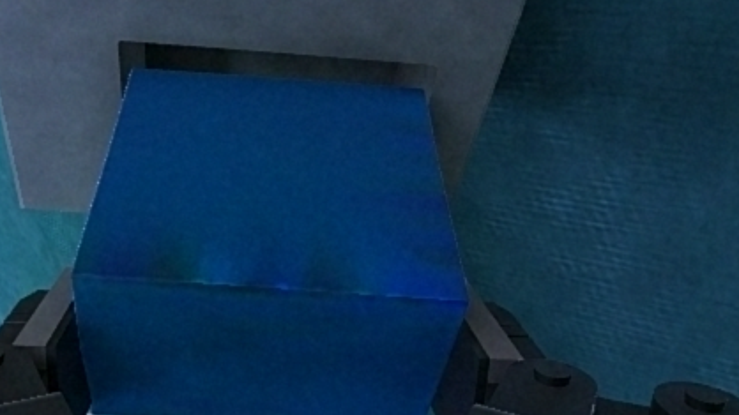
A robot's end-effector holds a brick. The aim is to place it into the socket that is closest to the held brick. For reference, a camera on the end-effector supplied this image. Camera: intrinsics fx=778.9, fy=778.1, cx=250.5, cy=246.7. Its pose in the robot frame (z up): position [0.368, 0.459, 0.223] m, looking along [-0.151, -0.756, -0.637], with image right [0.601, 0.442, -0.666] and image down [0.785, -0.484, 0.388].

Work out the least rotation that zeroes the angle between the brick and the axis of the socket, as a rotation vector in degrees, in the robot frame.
[3, 2, -3]

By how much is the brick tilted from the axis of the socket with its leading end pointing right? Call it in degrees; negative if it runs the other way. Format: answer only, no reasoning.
0

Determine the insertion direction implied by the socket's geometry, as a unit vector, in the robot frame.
[-0.66, -0.13, -0.74]

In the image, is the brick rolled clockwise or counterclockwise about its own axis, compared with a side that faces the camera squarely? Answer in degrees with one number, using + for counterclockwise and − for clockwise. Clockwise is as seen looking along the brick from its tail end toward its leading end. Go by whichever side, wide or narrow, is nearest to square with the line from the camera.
-4

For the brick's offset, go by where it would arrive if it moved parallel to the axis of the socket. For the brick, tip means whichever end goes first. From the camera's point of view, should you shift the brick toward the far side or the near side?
The near side

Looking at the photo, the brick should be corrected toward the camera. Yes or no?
Yes

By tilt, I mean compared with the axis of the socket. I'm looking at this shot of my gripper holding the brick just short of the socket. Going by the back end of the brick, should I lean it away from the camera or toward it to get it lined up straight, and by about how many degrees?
Away from the camera, 4°

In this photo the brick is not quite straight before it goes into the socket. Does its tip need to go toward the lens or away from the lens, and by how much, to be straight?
Toward the lens, 4°
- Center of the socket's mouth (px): [271, 132]
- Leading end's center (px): [272, 148]
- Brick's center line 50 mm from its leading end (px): [268, 310]
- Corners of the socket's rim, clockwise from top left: [117, 40], [440, 64], [398, 208], [128, 188]
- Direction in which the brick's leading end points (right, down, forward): [0.03, -0.69, 0.72]
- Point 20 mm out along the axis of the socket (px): [269, 191]
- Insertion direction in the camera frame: [0.04, -0.74, 0.67]
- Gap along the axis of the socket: 2.8 mm
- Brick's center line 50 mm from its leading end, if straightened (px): [267, 322]
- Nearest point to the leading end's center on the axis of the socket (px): [270, 139]
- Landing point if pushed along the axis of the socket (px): [272, 140]
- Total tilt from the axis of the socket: 4 deg
